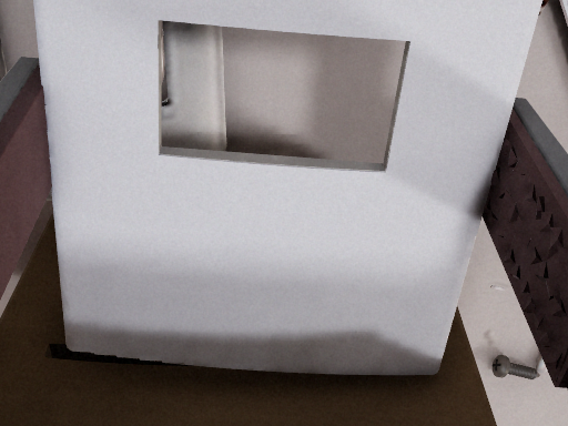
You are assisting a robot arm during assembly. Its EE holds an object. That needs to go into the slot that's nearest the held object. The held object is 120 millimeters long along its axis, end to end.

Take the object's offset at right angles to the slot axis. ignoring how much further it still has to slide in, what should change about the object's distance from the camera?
make it farther
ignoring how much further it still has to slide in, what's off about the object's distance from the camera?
it's too close
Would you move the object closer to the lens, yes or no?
No
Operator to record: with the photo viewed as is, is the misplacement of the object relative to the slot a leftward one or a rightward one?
Rightward
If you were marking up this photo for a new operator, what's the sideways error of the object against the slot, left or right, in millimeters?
Right, 6 mm
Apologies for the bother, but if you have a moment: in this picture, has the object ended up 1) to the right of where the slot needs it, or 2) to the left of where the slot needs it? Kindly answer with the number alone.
1
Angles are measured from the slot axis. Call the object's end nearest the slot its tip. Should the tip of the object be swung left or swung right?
It should be swung right.
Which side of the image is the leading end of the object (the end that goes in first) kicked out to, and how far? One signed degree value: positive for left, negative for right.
5°
